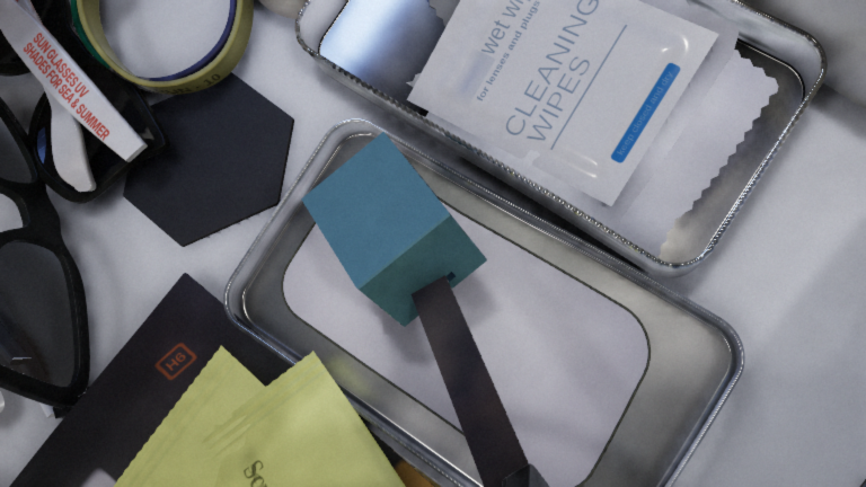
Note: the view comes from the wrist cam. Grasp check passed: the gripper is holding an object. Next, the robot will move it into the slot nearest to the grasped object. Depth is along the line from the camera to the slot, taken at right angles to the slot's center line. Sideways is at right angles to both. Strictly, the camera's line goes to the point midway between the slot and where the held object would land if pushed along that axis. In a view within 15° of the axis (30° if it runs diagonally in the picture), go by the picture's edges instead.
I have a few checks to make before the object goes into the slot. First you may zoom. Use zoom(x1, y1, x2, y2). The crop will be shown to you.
zoom(370, 230, 530, 390)
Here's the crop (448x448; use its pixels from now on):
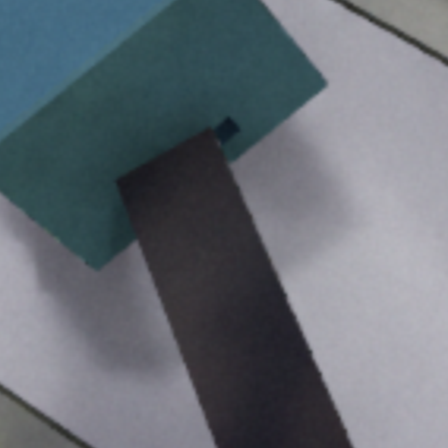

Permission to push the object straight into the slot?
No. Tilt the object's rear end 10 degrees right, pivoting on its leading end. Roll it 7 degrees counterclockwise, as seen from its rear end. Move the object 2 mm right and 3 mm to the far side. Then slide it straight in.
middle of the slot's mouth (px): (188, 160)
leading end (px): (165, 156)
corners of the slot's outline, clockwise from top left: (135, 191), (229, 116), (241, 129), (148, 204)
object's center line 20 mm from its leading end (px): (236, 324)
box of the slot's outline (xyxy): [135, 116, 241, 204]

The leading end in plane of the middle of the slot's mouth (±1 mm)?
yes
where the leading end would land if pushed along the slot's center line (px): (163, 153)
